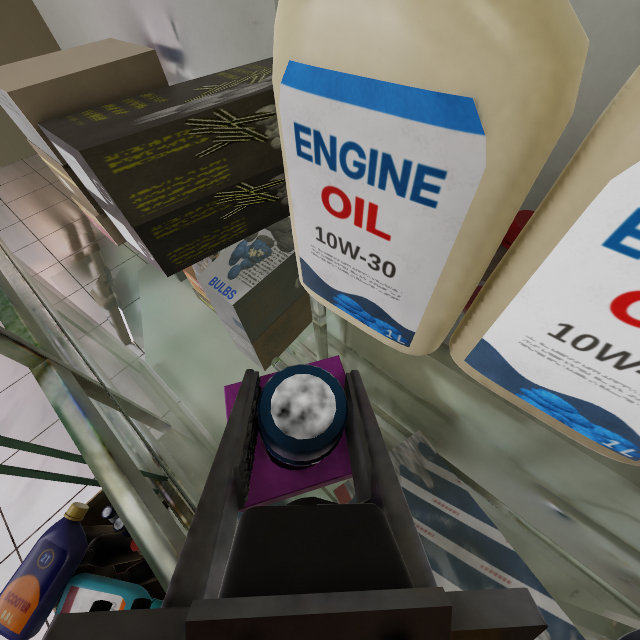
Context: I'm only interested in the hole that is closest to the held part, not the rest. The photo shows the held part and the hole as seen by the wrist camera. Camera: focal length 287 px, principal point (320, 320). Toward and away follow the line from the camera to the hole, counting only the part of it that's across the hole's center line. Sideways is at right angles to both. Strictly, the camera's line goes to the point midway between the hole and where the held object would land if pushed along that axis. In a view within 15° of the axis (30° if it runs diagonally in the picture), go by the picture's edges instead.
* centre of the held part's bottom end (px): (301, 419)
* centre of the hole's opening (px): (297, 426)
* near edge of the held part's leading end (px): (318, 462)
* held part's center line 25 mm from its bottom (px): (303, 404)
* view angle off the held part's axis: 14°
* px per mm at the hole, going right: 1.8
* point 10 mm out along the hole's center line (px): (295, 422)
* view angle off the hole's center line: 16°
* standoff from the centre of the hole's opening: 23 mm
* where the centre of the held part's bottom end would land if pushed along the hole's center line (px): (305, 431)
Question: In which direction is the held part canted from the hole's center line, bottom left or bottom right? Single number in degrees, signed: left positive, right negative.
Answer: 6
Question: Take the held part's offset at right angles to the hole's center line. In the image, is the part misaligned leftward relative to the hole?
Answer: No
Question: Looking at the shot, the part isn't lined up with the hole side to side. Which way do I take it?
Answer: Left
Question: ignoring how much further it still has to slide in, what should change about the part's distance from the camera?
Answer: make it farther
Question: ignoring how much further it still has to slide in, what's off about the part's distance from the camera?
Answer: it's too close
